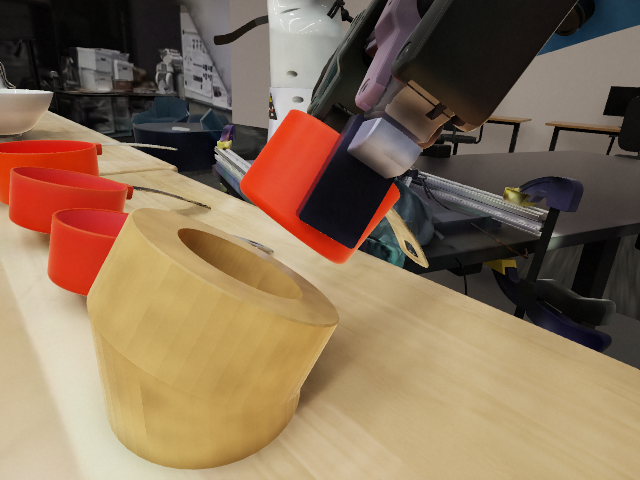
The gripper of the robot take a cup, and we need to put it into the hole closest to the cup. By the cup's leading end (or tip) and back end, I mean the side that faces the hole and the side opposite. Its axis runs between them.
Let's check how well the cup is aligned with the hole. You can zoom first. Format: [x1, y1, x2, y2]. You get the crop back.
[110, 120, 450, 460]
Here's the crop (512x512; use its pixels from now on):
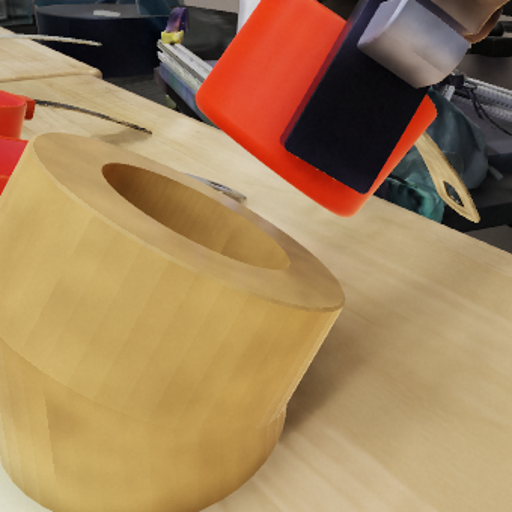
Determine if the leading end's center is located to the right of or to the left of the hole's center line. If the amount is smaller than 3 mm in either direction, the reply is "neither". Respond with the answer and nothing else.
right
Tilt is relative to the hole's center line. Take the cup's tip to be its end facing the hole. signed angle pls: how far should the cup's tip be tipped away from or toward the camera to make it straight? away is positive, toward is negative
+2°
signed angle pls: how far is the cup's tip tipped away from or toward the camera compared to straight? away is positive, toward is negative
-2°
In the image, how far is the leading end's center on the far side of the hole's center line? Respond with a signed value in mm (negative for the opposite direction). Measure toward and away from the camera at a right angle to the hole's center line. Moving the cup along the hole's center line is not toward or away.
2.0
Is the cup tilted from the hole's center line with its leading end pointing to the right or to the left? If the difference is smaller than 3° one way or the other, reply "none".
left
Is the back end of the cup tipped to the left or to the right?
right
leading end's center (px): [270, 162]
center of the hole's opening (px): [199, 214]
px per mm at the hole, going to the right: 4.0
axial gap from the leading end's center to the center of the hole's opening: 20.2 mm
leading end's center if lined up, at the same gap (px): [237, 145]
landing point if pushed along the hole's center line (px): [232, 229]
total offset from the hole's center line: 9.6 mm
